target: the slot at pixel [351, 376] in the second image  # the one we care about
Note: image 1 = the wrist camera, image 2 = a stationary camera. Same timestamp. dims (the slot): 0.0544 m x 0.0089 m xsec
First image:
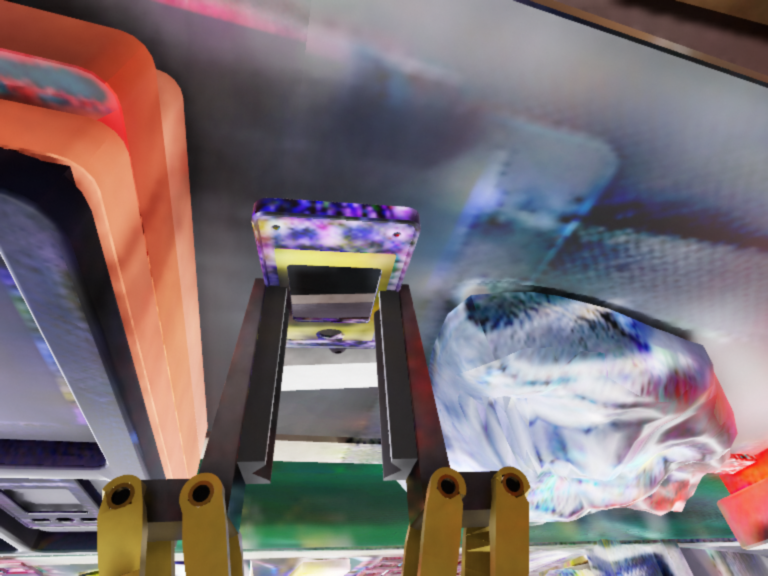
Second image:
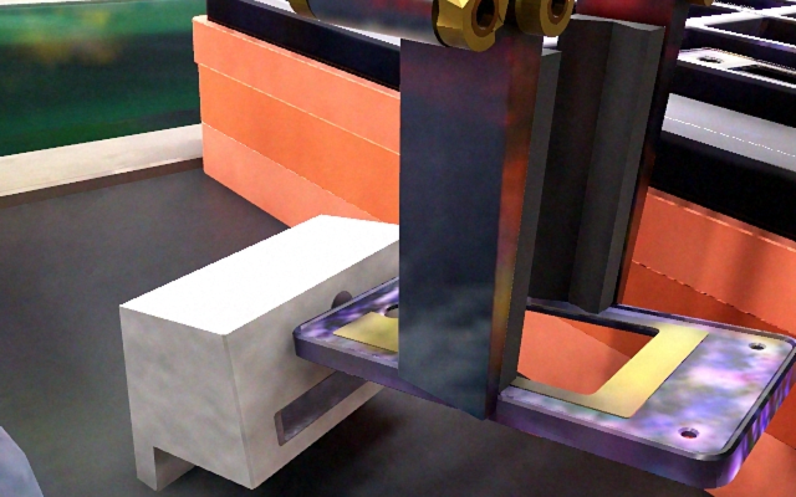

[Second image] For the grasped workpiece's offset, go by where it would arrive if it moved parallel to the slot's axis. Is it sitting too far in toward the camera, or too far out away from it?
Too far in toward the camera

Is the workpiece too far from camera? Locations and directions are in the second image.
No

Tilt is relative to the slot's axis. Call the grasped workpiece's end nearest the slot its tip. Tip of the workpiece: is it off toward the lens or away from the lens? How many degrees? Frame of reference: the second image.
Away from the lens, 4°

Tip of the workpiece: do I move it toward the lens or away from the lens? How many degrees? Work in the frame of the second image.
Toward the lens, 4°

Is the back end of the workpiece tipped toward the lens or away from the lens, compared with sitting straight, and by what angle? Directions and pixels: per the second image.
Toward the lens, 4°

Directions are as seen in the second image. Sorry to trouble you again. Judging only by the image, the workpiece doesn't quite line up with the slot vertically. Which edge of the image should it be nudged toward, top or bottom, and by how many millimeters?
Bottom, 18.8 mm

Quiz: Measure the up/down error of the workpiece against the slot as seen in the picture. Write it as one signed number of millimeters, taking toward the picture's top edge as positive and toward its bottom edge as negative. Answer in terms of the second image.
+18.8 mm
